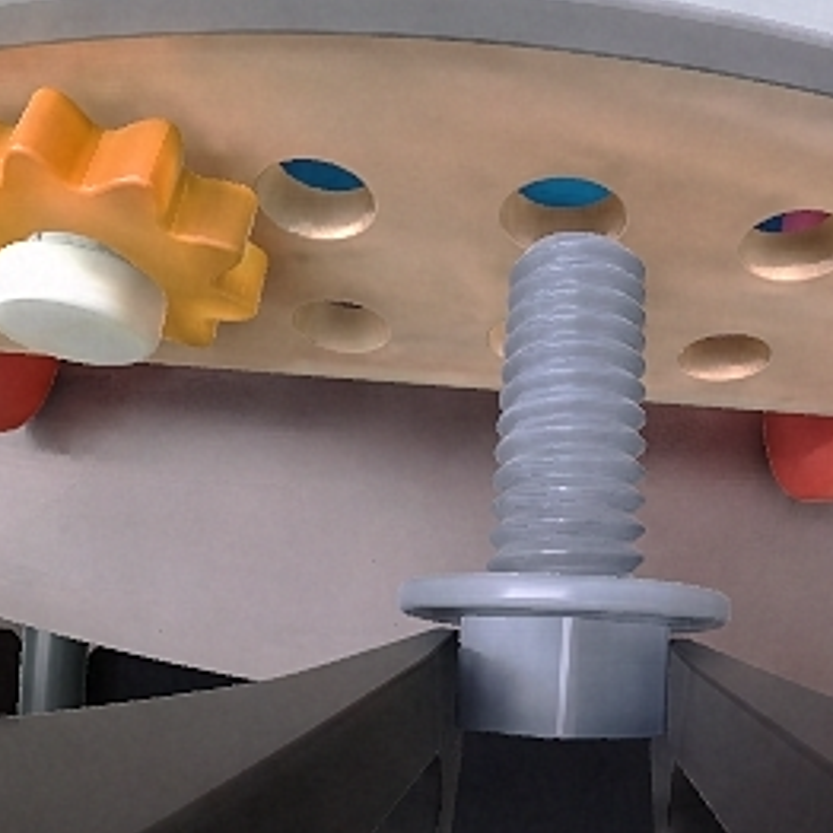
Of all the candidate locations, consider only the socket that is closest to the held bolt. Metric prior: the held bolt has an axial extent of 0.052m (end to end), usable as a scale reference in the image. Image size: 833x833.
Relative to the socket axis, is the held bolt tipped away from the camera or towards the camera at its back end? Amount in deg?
Away, 4.7°
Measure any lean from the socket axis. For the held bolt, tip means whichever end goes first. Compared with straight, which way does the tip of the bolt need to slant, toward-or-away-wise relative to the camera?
Away from the camera
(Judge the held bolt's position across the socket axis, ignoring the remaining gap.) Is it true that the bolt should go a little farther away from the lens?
Yes
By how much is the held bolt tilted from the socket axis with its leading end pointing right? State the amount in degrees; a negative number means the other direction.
1.5
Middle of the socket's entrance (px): [563, 219]
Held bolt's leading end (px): [582, 261]
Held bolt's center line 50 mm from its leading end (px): [564, 709]
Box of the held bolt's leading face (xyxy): [521, 226, 643, 291]
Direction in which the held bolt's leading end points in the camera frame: [0.04, -0.93, 0.37]
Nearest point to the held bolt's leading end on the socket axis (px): [561, 303]
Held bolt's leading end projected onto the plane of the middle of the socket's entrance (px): [582, 174]
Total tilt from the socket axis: 4.9°
